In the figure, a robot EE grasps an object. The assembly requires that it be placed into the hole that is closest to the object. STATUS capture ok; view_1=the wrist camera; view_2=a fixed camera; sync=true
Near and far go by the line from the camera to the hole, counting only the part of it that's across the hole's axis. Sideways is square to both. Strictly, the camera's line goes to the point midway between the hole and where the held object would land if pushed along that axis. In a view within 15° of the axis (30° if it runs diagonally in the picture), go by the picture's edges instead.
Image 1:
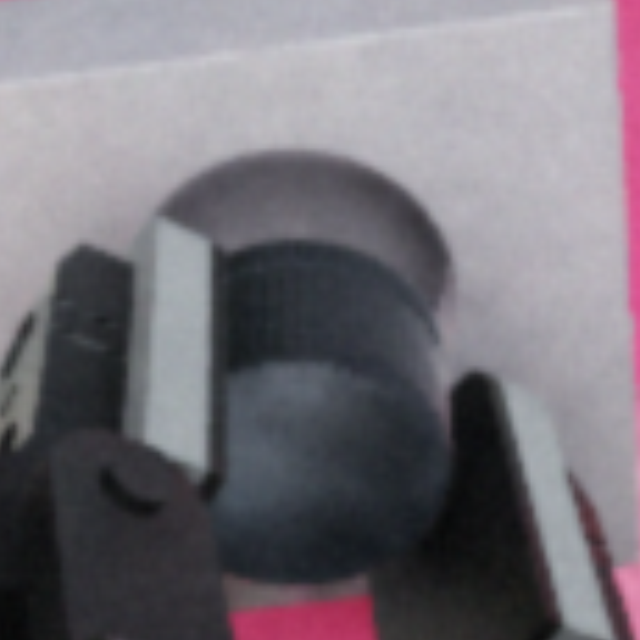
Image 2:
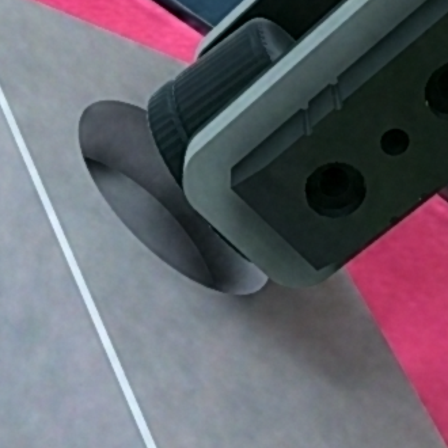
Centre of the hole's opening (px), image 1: [290, 308]
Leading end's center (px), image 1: [297, 359]
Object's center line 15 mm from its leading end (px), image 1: [298, 461]
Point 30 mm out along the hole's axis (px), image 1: [292, 463]
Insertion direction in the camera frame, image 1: [-0.02, -0.48, 0.88]
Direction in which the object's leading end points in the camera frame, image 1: [-0.01, -0.63, 0.78]
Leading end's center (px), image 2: [215, 183]
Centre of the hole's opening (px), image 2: [179, 194]
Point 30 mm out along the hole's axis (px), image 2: [341, 34]
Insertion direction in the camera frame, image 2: [-0.67, 0.59, 0.44]
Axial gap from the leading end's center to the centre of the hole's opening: 3 mm
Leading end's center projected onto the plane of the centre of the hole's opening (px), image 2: [199, 199]
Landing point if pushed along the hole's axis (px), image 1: [297, 344]
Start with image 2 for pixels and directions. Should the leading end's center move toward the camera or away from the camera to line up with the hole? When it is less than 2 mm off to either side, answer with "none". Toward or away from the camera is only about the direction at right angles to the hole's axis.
Toward
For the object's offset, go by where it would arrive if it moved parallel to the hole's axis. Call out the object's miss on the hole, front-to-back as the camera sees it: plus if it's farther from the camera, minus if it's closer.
+3 mm
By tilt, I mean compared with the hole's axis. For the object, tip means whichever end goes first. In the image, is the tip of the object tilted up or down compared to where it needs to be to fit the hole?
up
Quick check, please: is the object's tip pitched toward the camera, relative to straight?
Yes
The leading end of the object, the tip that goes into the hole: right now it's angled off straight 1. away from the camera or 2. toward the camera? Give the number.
2
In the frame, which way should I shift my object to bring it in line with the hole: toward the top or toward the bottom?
top
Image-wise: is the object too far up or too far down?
Too far down
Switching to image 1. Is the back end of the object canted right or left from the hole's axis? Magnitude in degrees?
Left, 0.2°
